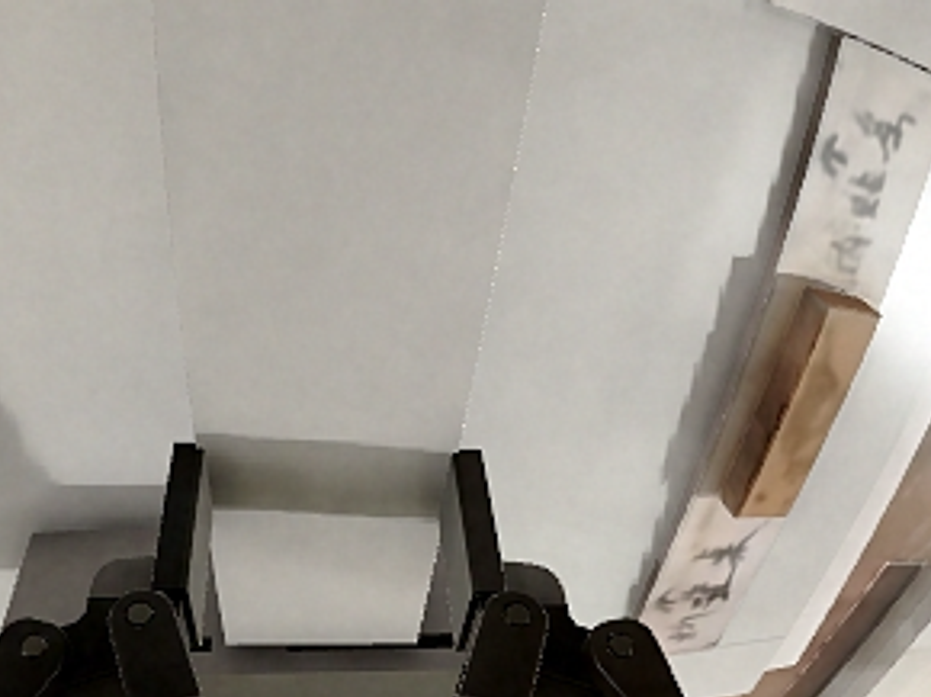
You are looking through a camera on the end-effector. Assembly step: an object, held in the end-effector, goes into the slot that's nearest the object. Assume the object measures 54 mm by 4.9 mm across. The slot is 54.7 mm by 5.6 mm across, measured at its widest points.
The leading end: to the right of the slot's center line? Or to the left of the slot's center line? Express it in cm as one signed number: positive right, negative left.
-1.73
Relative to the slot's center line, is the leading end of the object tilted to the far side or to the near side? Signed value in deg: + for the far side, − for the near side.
9
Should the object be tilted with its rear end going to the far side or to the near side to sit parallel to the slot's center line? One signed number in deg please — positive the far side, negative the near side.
9
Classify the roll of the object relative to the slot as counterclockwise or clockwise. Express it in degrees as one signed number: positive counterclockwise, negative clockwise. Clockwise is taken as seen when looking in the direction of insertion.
-1
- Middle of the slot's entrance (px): (381, 642)
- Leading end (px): (321, 636)
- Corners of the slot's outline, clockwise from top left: (286, 636), (472, 633), (475, 647), (286, 651)
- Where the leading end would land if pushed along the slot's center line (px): (321, 645)
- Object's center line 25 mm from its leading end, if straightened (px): (323, 573)
